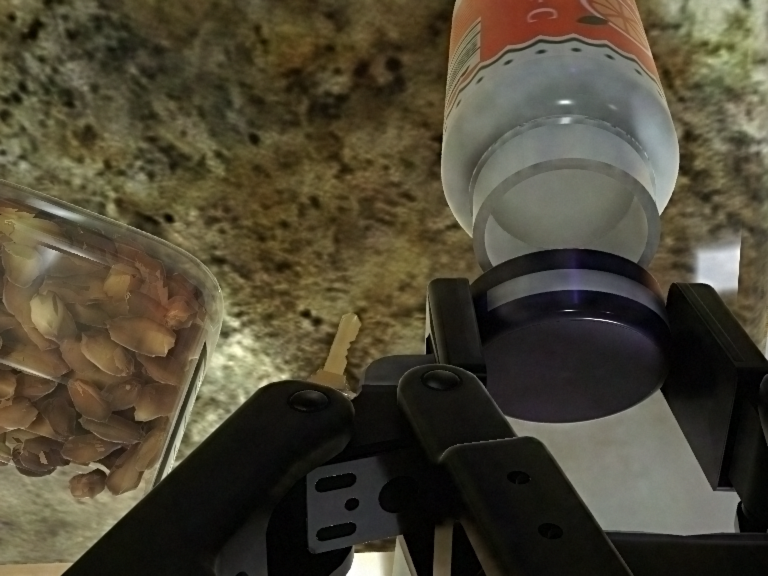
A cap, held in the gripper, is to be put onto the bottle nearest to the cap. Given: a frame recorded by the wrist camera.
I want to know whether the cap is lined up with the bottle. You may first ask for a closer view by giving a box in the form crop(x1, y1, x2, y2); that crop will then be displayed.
crop(338, 20, 768, 450)
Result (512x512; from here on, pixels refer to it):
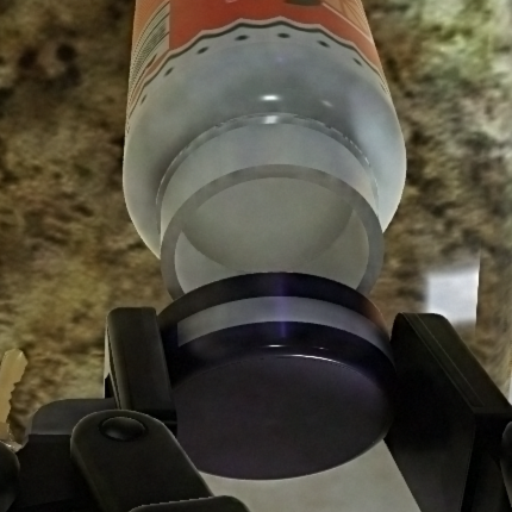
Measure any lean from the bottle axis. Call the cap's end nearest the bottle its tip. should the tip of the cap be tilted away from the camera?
yes
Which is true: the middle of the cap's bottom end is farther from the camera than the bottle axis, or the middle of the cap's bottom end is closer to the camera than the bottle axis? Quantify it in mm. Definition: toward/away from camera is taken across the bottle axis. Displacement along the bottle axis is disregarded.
Farther, 12.1 mm
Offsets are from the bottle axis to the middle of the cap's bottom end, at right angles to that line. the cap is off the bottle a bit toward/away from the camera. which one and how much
away, 12.1 mm
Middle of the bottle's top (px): (270, 259)
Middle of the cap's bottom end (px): (262, 347)
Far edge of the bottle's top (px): (278, 342)
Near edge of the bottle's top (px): (261, 164)
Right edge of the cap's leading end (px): (387, 335)
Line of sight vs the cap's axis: 54 degrees
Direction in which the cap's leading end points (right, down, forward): [0.04, -0.79, 0.61]
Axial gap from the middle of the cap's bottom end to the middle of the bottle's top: 7.6 mm
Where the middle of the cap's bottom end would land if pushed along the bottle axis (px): (259, 317)
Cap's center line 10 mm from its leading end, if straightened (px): (266, 388)
